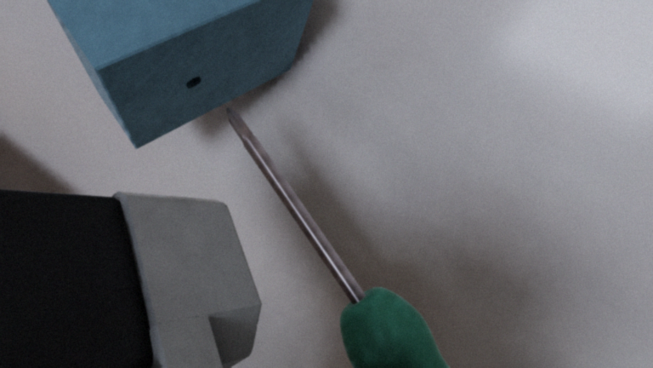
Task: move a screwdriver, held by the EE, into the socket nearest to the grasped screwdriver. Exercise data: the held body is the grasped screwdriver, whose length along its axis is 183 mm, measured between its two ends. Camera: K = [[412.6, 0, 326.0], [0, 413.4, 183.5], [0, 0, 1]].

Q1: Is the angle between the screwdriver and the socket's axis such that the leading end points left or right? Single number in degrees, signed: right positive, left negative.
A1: 0
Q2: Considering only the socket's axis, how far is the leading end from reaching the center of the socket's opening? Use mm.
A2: 14.7 mm
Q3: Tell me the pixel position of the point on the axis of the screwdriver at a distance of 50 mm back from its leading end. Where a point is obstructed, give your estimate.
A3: [313, 233]
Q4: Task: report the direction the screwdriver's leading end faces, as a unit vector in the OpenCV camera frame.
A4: [-0.58, -0.81, 0.10]
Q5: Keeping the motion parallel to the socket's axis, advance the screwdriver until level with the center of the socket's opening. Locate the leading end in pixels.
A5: [202, 72]
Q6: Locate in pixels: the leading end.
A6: [227, 108]
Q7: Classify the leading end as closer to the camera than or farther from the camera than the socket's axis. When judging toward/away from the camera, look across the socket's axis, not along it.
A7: Closer
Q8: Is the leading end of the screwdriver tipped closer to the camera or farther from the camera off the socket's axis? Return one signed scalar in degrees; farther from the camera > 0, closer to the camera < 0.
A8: +1
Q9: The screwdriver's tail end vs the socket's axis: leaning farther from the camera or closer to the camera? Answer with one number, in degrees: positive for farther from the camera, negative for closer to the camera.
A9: -1
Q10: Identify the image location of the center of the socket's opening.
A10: [193, 82]
